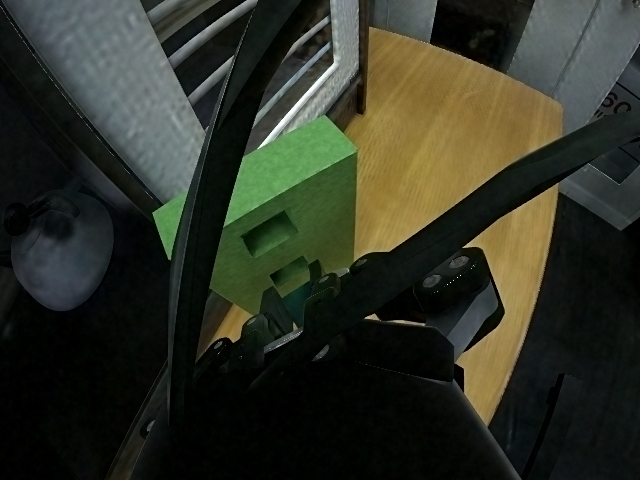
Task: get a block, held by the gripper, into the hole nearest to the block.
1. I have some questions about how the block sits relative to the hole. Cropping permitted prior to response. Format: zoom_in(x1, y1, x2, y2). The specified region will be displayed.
zoom_in(230, 220, 340, 330)
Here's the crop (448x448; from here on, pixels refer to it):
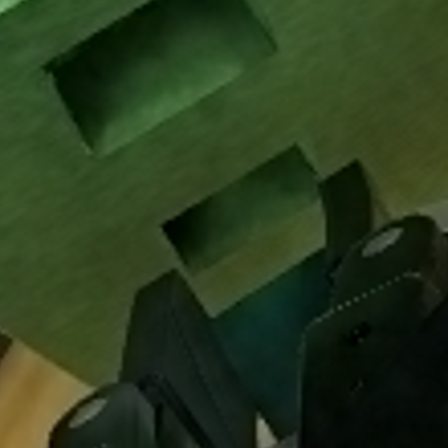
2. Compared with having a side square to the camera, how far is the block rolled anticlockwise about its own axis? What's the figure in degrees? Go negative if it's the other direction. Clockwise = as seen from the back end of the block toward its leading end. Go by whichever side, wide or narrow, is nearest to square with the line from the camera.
3
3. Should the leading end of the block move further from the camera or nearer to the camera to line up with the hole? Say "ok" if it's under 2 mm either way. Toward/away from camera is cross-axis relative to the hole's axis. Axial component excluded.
Further
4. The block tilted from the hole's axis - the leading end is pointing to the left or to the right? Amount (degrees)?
0°
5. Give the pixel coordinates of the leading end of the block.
(296, 292)
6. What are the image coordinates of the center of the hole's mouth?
(246, 211)
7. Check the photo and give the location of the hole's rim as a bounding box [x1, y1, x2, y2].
[151, 135, 329, 278]
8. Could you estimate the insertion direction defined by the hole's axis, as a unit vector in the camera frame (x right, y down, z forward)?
[-0.53, -0.76, 0.38]
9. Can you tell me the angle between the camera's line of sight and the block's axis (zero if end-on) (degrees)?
74°
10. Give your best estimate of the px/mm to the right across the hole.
6.2
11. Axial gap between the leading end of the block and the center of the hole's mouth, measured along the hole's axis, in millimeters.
18.4 mm
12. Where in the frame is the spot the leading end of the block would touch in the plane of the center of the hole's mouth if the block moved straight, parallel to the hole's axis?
(235, 194)
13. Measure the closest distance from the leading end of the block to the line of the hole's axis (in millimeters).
8.6 mm
